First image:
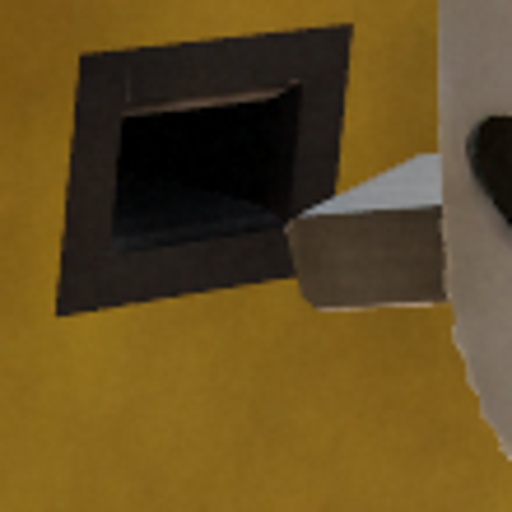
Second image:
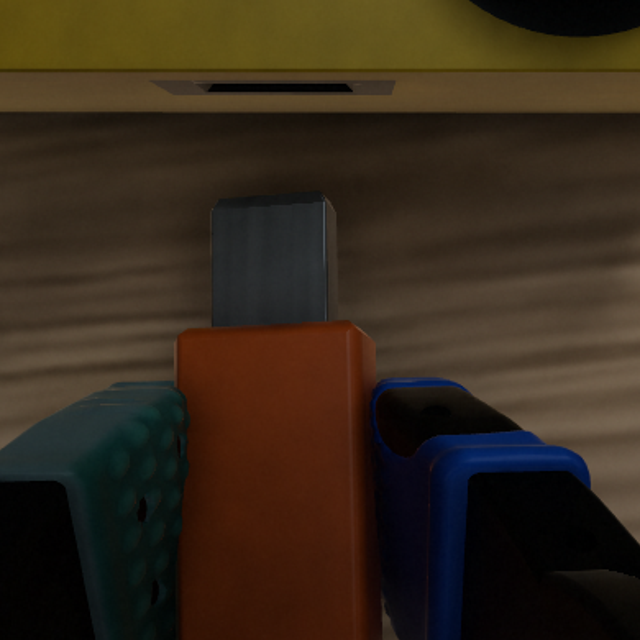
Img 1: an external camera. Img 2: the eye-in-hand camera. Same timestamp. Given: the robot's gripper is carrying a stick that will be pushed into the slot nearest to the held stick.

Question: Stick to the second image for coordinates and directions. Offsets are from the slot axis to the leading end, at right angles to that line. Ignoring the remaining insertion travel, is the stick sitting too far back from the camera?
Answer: Yes.

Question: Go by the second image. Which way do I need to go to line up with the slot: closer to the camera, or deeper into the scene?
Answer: Closer to the camera.

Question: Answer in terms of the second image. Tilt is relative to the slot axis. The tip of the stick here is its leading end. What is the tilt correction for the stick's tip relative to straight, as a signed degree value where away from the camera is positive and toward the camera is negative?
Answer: -15°

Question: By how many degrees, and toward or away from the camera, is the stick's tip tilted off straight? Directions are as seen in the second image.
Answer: 15 degrees, away from the camera.

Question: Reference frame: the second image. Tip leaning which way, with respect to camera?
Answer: Away from the camera.
